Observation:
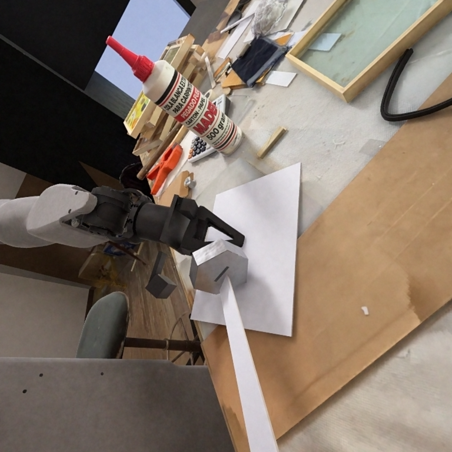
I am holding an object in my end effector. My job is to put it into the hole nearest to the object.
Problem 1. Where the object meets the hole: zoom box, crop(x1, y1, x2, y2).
crop(170, 250, 290, 370)
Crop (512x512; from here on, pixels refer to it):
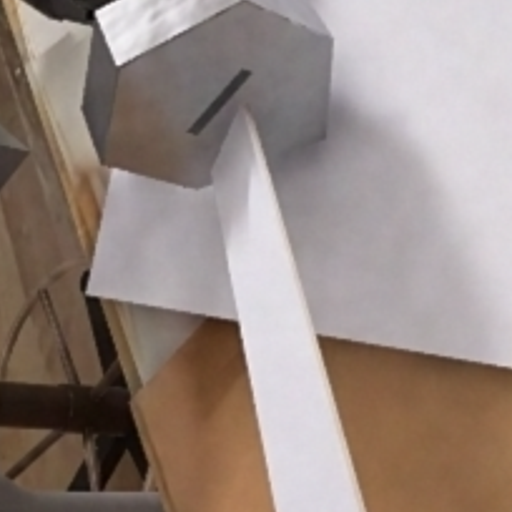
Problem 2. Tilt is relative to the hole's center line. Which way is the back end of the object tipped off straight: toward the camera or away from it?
The back end is tipped toward the camera.
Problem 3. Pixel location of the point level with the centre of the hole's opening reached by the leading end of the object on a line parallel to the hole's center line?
[222, 122]
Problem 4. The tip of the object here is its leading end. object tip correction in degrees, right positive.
-7
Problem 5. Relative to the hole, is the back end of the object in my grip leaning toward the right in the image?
No
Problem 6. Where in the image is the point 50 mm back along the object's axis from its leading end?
[256, 253]
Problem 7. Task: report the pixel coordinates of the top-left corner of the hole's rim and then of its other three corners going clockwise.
[242, 68], [253, 72], [197, 135], [186, 132]
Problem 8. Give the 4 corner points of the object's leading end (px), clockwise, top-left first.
[241, 101], [249, 104], [218, 174], [210, 172]
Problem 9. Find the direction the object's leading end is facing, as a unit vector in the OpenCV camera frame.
[-0.14, -0.32, 0.94]
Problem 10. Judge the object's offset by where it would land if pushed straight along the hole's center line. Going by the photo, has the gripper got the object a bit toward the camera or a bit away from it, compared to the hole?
A bit away from the camera, 9 mm.
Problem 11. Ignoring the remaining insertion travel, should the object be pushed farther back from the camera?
No.
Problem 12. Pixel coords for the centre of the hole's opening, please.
[219, 102]
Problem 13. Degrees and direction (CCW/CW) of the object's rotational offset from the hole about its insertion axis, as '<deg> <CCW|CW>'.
15 CCW
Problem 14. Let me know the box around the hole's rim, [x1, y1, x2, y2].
[186, 68, 253, 135]
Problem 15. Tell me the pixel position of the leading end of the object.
[229, 138]
